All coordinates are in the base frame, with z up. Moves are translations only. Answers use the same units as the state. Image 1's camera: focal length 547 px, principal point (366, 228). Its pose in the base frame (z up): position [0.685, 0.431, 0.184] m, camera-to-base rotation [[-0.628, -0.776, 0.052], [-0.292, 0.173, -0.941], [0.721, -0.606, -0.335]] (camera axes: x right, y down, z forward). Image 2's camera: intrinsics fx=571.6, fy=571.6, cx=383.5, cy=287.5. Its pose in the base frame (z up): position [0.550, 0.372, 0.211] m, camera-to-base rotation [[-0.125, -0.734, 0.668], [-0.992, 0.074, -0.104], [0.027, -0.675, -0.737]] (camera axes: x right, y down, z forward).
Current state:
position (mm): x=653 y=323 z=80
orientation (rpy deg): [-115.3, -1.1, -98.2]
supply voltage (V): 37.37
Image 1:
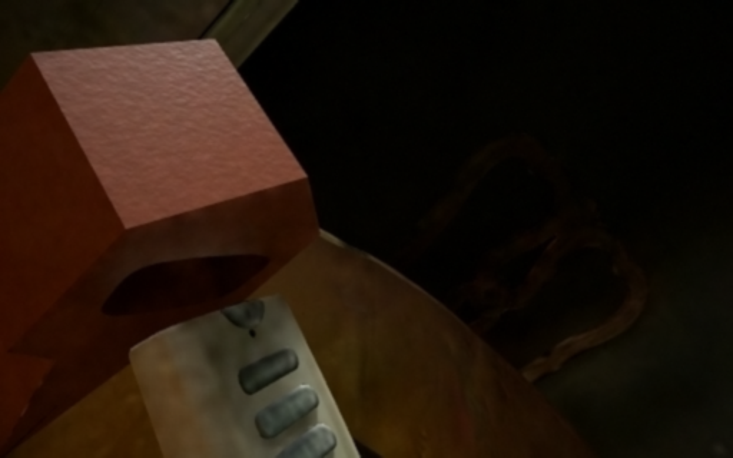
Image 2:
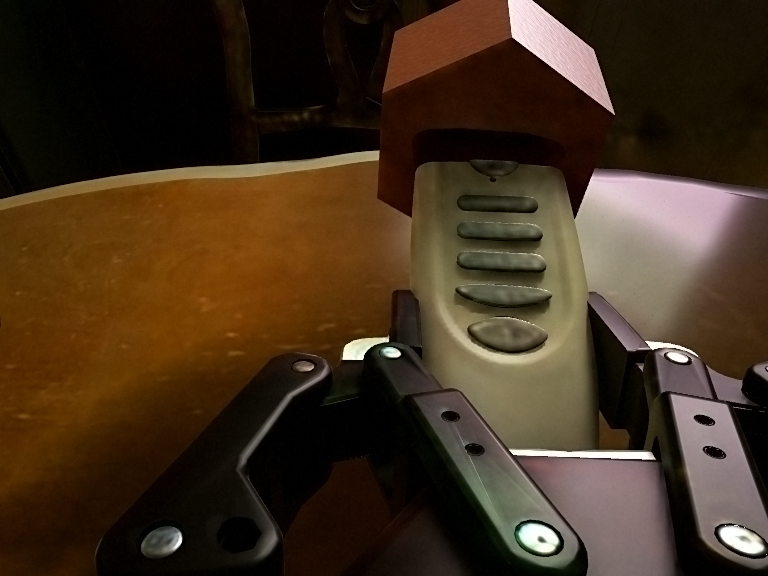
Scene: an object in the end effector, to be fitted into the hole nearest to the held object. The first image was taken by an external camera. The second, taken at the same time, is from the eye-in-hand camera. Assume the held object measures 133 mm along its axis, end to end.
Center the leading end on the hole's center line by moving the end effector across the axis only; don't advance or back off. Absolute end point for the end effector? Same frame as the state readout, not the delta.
x=653 y=323 z=81
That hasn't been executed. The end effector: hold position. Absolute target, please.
x=653 y=323 z=80
